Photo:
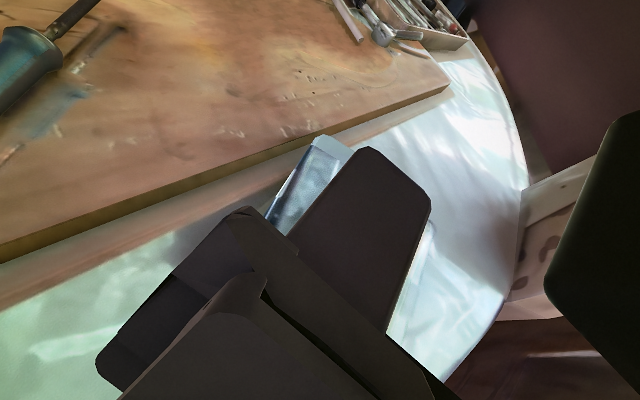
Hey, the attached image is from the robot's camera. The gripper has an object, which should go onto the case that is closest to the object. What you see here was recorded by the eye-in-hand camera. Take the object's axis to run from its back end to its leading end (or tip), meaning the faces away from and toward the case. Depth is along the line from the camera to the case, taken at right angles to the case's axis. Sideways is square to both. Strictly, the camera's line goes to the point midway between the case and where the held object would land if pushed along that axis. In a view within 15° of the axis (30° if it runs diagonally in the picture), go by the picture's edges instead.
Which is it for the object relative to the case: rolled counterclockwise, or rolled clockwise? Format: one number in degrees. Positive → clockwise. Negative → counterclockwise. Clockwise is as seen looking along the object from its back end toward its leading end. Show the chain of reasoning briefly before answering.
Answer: Across its leading end, its midline runs from (312, 202) to (399, 277)
Matched to the case, that would run from (306, 211) to (402, 266)
So it's rolled about 13° clockwise
So: 13

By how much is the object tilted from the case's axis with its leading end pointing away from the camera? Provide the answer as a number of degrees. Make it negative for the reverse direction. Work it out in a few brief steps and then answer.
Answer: Leading end at (356, 240)
10 mm back along its center line: (364, 235)
If it were straight, that would be at (364, 235)
The difference has a component of 0.3 px farther from the camera
At about 1.23 px/mm, that's 0.3 / 1.23 = 0.2 mm
Its back end leans asin(0.2 / 10) = 1° that way, so its leading end points closer to the camera
So: -1

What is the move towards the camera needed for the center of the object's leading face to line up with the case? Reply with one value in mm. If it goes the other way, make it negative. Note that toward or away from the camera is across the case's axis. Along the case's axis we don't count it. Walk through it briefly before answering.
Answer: Leading end at (356, 240), case at (327, 237)
Gap along the axis ≈ 28.6 mm
Pushed straight on, it lands at (336, 251)
Its miss has a component of 0.2 px farther from the camera
Scale that way ≈ 1.12 px/mm
Offset = 0.2 / 1.12 = 0.2 mm
So: 0.2

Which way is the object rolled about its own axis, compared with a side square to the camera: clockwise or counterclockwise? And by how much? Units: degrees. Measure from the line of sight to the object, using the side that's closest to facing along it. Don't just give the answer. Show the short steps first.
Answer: Across its leading end, its midline runs from (312, 202) to (399, 277)
Square to the camera, that would run from (326, 192) to (389, 293)
So it's rolled about 22° counterclockwise
So: 22° counterclockwise
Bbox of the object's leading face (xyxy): [246, 150, 424, 390]
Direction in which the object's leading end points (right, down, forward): [-0.41, 0.45, 0.79]
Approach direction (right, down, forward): [-0.40, 0.43, 0.81]
